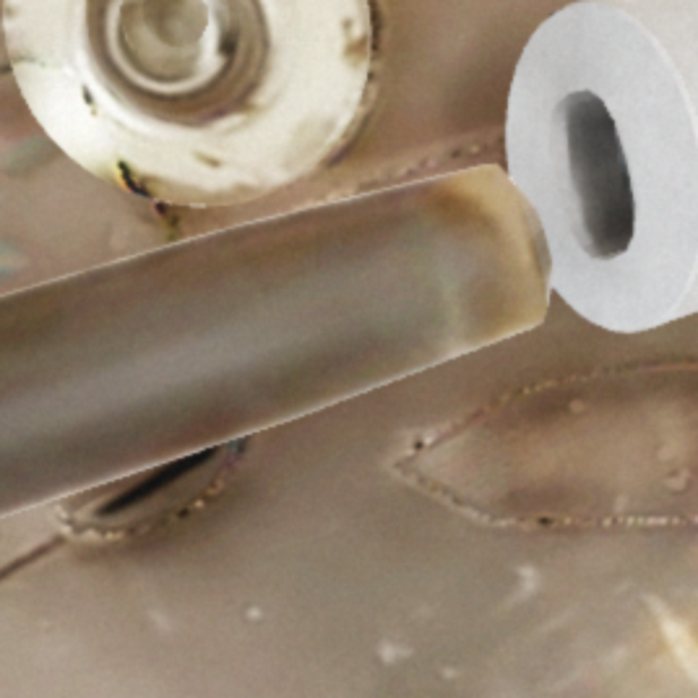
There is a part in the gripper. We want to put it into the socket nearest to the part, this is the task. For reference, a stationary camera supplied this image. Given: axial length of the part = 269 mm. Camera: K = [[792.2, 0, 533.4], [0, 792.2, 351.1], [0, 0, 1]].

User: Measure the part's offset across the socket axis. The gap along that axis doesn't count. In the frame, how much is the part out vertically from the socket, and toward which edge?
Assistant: 6.3 mm, toward the bottom edge
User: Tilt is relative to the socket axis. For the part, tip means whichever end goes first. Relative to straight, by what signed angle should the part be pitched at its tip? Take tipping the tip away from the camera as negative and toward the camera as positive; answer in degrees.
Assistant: -4°
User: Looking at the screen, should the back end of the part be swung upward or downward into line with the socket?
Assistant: upward
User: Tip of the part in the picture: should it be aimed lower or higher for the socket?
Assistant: lower
